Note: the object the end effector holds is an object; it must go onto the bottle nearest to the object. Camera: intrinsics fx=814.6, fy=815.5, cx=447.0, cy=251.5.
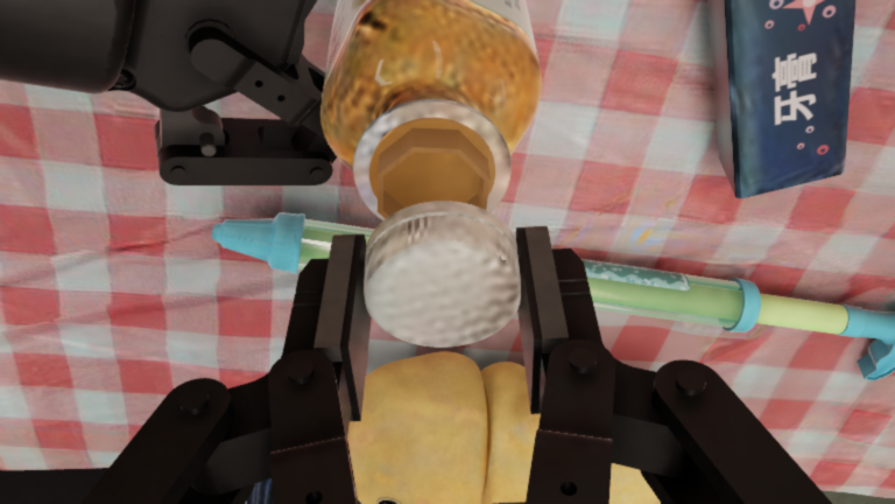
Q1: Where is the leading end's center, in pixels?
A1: x=442, y=257
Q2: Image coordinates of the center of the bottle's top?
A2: x=433, y=195
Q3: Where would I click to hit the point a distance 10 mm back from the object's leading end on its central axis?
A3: x=442, y=289
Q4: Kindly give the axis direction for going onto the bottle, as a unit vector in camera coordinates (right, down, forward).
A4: [-0.03, -0.63, 0.78]
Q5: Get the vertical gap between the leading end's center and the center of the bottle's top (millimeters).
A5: 24 mm
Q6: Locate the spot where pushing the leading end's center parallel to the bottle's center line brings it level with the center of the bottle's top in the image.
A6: x=439, y=197
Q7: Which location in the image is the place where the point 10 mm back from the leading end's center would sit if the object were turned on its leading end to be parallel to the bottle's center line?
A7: x=443, y=285
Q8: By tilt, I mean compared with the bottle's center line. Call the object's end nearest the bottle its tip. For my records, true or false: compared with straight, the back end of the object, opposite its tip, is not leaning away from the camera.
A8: False
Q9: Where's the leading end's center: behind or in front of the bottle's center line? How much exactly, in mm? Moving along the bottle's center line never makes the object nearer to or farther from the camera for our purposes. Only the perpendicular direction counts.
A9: Behind, 1 mm
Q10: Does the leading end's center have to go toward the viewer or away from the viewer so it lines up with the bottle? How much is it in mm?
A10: Toward, 1 mm
